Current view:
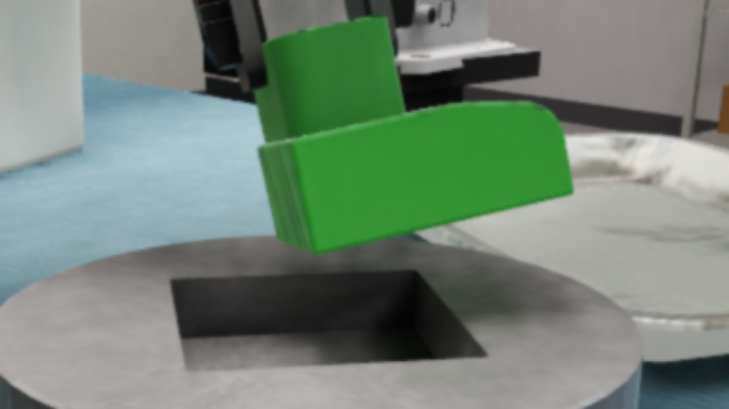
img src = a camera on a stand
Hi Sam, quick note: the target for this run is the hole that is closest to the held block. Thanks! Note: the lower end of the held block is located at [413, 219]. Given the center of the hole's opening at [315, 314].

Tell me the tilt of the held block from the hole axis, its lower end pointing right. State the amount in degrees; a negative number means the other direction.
13

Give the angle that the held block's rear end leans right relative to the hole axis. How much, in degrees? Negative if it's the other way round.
-13

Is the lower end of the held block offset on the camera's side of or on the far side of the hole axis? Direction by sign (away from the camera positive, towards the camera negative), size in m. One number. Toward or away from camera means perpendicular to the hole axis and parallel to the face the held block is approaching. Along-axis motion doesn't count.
0.0242

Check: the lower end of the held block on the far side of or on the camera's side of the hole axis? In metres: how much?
0.0242 m to the far side

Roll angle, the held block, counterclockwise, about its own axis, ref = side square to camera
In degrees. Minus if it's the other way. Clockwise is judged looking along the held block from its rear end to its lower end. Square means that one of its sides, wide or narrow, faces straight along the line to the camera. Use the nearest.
13

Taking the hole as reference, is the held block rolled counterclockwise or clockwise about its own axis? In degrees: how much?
1 degree counterclockwise

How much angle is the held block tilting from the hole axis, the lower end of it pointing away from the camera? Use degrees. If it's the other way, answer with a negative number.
-9

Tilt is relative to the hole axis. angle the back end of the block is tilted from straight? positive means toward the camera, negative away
-9°

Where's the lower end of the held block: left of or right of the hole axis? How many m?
0.0237 m right

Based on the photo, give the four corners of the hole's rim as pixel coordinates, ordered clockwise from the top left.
[169, 278], [416, 269], [490, 357], [186, 372]

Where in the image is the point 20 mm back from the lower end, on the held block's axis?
[397, 141]

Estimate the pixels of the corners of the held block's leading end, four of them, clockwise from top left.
[277, 240], [492, 190], [576, 194], [314, 256]

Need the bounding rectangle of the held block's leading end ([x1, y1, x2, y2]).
[277, 190, 576, 256]

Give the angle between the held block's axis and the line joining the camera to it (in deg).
85

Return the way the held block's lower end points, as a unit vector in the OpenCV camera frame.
[0.21, 0.95, 0.21]

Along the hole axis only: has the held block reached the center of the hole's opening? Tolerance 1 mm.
no

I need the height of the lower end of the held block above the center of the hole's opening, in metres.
0.0182

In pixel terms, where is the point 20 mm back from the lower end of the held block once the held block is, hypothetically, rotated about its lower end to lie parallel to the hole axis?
[416, 140]

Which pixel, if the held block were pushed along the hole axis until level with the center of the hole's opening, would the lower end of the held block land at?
[411, 287]
